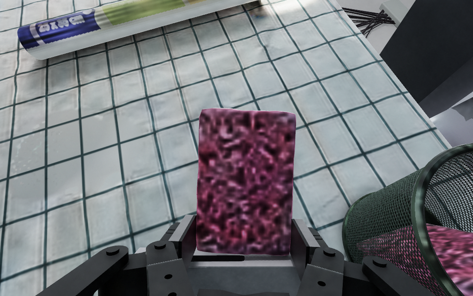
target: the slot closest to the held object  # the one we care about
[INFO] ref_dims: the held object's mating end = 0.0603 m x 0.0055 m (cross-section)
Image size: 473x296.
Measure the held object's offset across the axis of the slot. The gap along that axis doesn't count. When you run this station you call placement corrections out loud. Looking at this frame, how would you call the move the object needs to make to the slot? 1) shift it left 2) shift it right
1

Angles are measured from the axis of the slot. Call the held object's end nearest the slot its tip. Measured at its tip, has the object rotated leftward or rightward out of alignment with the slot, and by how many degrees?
Leftward, 4°

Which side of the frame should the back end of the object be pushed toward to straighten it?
Left

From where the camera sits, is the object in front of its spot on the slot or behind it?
in front

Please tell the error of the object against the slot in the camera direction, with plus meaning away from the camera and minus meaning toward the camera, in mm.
-4 mm

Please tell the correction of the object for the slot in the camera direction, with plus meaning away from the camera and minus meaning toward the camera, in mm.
+4 mm

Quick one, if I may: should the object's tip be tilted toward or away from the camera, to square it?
Away

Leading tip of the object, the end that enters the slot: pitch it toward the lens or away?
Away
